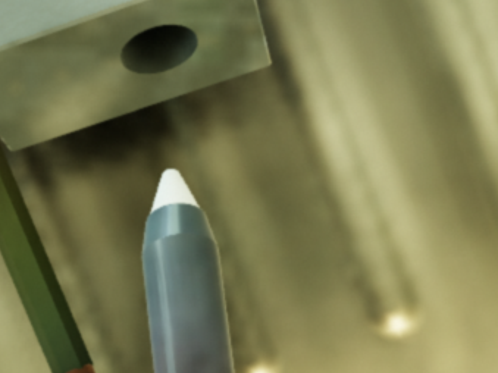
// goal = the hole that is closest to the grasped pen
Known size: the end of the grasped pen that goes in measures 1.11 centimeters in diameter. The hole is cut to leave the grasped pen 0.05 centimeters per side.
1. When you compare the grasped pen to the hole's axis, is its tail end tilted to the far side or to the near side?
near side

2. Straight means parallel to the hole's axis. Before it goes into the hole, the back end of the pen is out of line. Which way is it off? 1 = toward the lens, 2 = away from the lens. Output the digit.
1

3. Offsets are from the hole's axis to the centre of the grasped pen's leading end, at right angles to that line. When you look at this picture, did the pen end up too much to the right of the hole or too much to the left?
left

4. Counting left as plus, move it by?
-3.2 mm

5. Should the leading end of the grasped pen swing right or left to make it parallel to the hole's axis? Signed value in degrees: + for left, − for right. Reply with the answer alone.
+7

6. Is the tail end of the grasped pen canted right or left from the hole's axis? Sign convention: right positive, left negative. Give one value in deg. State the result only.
-7

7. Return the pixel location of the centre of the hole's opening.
(159, 50)

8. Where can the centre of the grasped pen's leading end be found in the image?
(170, 173)

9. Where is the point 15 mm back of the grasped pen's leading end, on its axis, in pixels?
(181, 260)

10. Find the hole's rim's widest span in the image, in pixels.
80 px

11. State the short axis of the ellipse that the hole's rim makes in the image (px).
45 px

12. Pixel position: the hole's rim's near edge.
(153, 27)

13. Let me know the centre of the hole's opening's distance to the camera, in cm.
18.3 cm

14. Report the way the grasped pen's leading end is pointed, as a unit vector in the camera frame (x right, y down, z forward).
[-0.11, -0.93, 0.34]

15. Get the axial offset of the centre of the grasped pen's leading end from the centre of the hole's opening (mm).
19.7 mm

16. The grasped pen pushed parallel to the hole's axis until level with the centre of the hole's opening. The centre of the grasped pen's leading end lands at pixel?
(139, 57)
